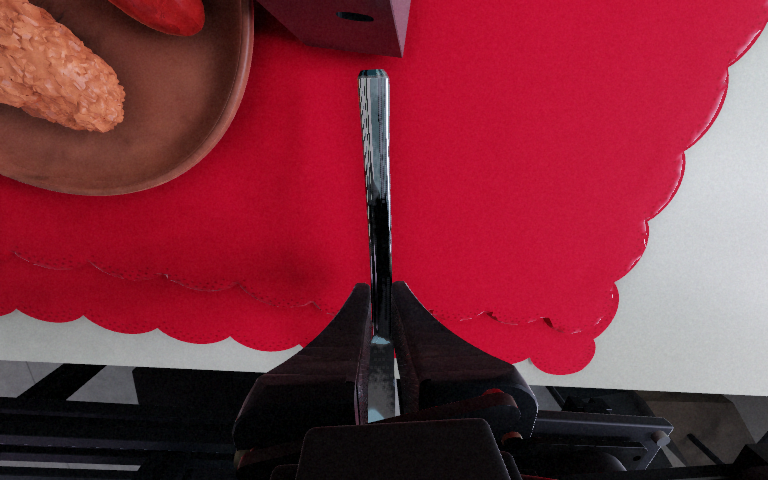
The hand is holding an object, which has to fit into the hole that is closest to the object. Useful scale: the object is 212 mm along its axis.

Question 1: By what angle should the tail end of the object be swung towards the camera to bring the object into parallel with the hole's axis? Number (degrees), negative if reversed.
3

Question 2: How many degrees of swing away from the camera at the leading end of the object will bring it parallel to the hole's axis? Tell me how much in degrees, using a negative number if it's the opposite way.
3

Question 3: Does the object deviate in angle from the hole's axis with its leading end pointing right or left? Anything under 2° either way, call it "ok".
left

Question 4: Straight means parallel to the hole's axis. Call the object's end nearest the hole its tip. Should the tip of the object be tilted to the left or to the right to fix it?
The tip should be tilted to the right.
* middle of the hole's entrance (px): (354, 16)
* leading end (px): (372, 70)
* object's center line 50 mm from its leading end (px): (377, 217)
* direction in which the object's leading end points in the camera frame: [-0.02, -0.92, -0.39]
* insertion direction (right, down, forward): [0.14, -0.93, -0.33]
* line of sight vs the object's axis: 81°
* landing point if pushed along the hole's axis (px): (377, 23)
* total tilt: 10°
